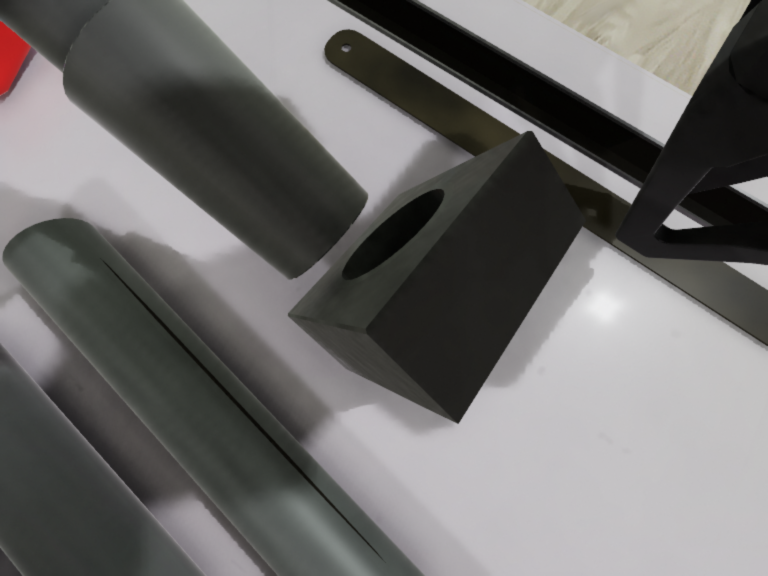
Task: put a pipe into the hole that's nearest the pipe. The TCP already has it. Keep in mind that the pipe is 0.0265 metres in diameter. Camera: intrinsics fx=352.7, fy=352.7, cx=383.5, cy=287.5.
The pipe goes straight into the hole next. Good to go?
Not yet. Swing the pipe's rear end 4° right and 3° farther from the camera, pivoting on its leading end. Move the pipe 11.2 mm right. Then slide it straight in.

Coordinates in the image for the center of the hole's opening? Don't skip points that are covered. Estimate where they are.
(390, 233)

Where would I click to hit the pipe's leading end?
(327, 235)

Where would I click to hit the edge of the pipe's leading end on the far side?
(323, 227)

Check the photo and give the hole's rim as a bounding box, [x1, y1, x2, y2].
[342, 188, 444, 279]

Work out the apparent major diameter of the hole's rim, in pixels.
133

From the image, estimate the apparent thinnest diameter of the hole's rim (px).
31

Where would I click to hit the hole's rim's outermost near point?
(406, 243)

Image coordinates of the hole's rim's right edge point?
(439, 188)

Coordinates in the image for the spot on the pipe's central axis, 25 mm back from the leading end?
(235, 151)

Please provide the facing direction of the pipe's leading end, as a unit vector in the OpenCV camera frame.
[0.68, 0.63, 0.37]

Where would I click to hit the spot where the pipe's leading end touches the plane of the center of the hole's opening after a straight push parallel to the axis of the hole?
(354, 265)
